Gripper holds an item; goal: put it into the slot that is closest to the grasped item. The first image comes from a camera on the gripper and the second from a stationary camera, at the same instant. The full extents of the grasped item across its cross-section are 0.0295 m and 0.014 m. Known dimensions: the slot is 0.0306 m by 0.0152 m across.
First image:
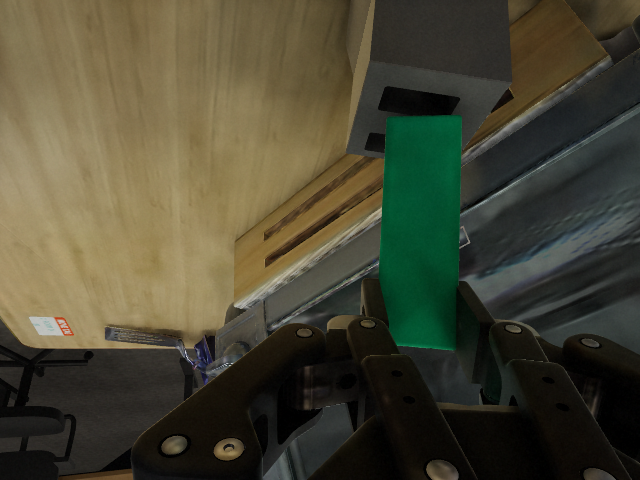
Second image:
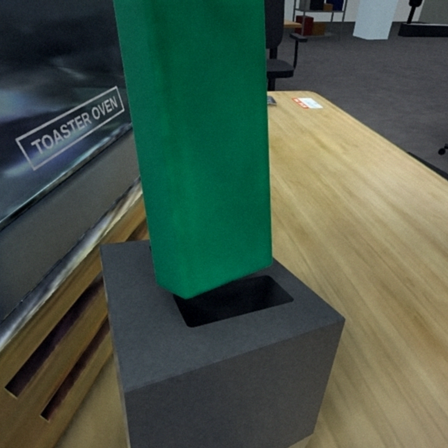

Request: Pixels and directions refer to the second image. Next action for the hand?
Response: Swing the item's rear end 8° right and 9° toward the camera, pivoting on its leading end. Roll it 16° clockwise, as seen from its rear end. Shift the item 4.8 mm right and 1.6 mm toward the camera. Then push it straight in.

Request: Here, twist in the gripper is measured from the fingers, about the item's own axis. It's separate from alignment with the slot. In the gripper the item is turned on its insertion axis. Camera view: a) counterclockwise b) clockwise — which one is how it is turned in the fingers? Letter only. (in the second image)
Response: a
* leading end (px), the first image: [423, 122]
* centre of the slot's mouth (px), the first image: [417, 103]
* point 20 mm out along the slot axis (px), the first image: [416, 145]
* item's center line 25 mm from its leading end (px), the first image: [421, 180]
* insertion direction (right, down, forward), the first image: [0.11, -0.93, 0.36]
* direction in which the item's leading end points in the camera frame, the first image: [0.07, -0.98, 0.16]
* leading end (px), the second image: [218, 275]
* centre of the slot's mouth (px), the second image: [234, 297]
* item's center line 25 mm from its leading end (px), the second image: [210, 180]
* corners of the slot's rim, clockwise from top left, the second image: [171, 293], [268, 274], [295, 300], [188, 328]
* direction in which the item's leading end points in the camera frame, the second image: [0.04, 0.96, 0.28]
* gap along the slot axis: 5.7 mm
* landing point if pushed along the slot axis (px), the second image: [217, 293]
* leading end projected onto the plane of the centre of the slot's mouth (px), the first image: [423, 110]

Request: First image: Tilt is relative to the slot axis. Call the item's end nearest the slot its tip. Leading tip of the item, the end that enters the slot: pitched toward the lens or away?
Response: Toward the lens

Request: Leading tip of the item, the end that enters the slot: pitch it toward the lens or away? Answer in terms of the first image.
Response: Away
